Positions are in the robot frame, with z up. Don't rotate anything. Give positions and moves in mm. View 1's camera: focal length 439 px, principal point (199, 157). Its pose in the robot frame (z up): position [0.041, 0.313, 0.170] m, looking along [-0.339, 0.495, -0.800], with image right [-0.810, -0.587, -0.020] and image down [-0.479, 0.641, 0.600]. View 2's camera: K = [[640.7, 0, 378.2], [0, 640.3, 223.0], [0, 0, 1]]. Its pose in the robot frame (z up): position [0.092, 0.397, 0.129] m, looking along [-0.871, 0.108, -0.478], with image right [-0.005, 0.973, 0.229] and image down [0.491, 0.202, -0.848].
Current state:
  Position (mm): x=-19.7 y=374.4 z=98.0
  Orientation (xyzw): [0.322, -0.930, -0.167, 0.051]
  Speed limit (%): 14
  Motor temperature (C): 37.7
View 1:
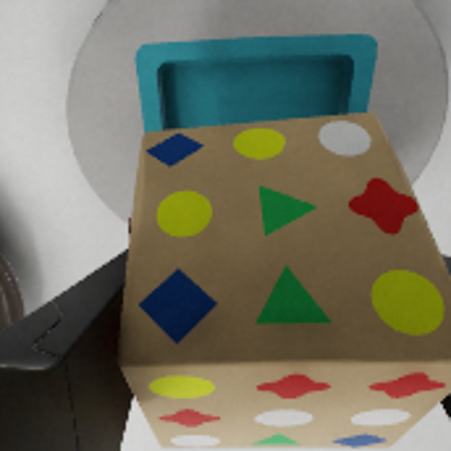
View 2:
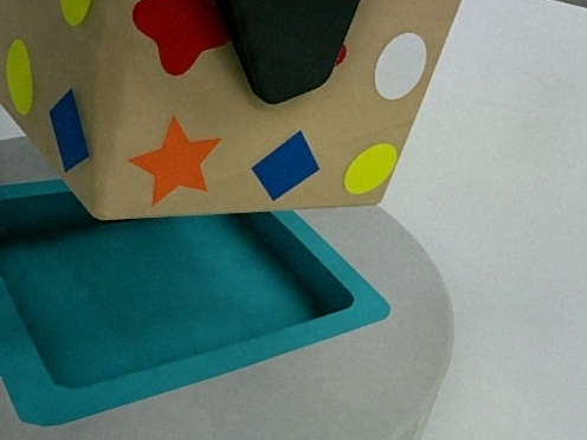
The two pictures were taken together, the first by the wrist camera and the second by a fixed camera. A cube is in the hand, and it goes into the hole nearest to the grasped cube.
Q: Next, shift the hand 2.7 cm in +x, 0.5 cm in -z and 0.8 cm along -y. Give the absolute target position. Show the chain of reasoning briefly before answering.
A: Now at x=-19.7 y=374.4 z=98.0
Move by x=27.0 y=-8.0 z=-5.0
x: -19.7 + 27.0 = 7.3
y: 374.4 - 8.0 = 366.4
z: 98.0 - 5.0 = 93.0
Answer: x=7.3 y=366.4 z=93.0

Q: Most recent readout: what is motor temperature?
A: 37.7 C
